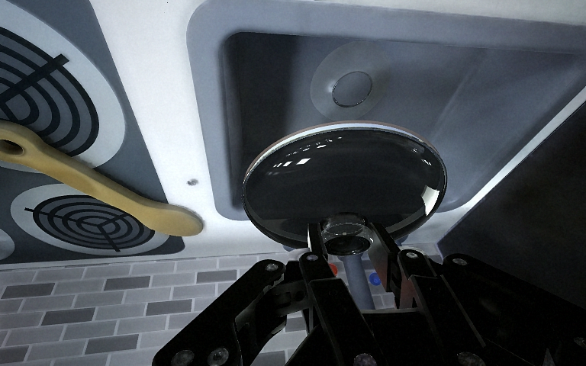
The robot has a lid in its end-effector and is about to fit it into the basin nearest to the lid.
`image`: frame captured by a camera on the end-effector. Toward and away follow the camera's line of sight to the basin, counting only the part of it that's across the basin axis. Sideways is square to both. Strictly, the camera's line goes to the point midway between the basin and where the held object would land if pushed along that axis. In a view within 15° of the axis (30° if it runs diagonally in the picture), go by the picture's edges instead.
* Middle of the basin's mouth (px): x=380, y=149
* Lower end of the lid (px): x=339, y=195
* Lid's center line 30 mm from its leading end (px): x=345, y=238
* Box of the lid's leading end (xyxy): [243, 120, 443, 238]
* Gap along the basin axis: 41.2 mm
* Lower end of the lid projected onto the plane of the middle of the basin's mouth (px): x=326, y=151

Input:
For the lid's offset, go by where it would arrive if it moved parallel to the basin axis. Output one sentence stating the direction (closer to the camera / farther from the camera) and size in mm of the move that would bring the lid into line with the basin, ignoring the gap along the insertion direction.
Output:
Move it 19.1 mm farther from the camera.

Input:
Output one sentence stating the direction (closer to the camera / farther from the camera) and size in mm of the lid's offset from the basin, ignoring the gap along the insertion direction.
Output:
The lid is 19.1 mm closer to the camera.

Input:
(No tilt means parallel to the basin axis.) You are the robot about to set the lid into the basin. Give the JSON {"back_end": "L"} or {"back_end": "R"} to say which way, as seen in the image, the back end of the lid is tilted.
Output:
{"back_end": "L"}

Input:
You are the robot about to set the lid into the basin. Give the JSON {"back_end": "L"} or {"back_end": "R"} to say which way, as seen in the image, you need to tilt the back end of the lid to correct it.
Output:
{"back_end": "R"}
